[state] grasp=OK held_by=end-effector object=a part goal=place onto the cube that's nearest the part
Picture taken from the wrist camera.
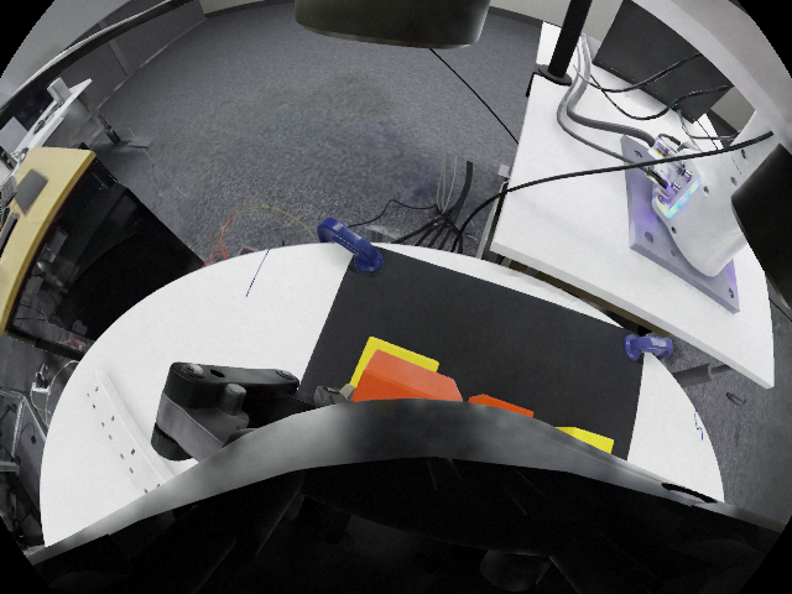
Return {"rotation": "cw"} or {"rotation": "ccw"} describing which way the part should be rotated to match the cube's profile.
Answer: {"rotation": "ccw"}

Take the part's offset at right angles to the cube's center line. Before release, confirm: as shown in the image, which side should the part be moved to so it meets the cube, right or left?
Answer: Left

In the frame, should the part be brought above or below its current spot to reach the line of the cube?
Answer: Above
